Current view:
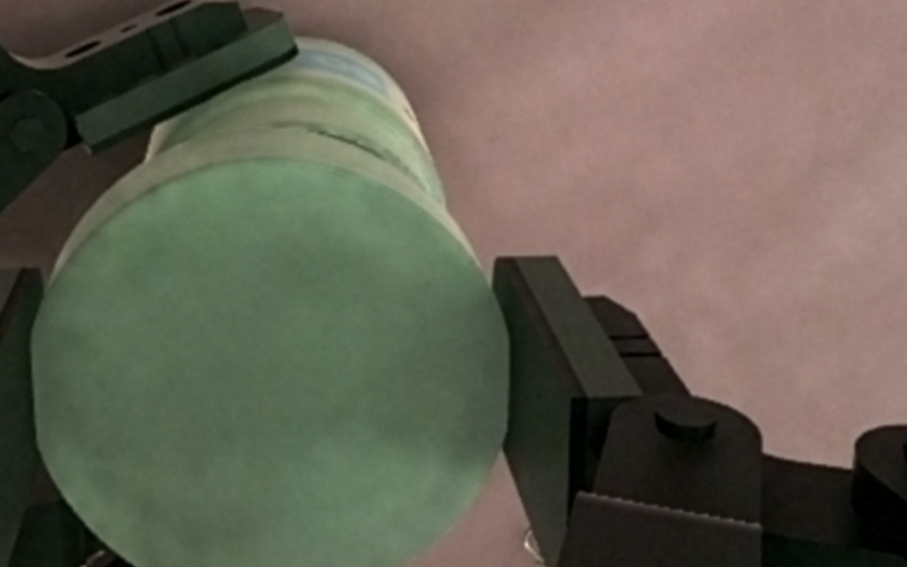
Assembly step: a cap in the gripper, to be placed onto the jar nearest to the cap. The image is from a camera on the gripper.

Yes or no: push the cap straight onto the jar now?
No. Move the cap 3 mm right and 4 mm farther from the camera. Then slide it straight on.
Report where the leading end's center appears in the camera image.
(267, 339)
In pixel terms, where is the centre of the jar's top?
(289, 271)
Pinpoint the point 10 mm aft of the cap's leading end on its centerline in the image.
(266, 379)
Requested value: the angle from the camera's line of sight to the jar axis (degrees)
23.9°
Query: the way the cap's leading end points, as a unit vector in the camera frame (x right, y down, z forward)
[0.00, -0.21, 0.98]
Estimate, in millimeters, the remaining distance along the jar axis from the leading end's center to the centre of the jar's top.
29 mm
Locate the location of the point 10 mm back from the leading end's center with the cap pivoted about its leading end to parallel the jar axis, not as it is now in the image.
(267, 380)
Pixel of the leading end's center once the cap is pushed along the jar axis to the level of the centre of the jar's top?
(265, 244)
